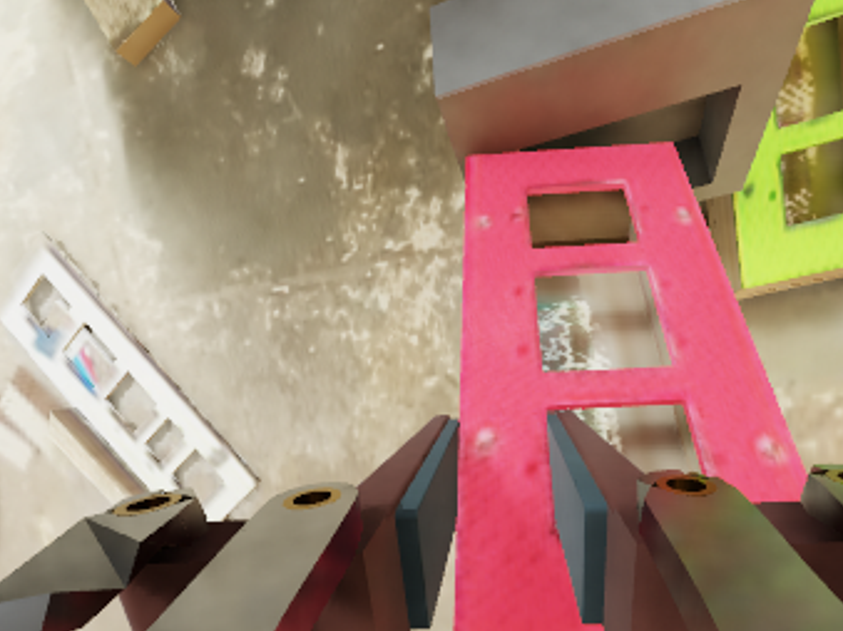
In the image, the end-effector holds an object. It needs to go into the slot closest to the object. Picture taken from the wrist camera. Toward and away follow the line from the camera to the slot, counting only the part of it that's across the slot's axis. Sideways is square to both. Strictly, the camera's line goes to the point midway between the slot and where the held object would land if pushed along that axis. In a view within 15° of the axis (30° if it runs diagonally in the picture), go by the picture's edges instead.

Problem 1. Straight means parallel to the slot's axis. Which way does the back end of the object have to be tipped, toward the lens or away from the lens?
Away from the lens
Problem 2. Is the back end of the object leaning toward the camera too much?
Yes
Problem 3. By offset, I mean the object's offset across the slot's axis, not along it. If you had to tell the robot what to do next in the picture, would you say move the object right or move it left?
I'd say move it right.
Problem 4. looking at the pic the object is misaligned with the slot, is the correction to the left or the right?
to the right
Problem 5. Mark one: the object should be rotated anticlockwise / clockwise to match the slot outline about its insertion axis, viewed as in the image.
anticlockwise
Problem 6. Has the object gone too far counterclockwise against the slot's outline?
No
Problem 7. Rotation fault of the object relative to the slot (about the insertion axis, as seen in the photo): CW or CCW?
CW
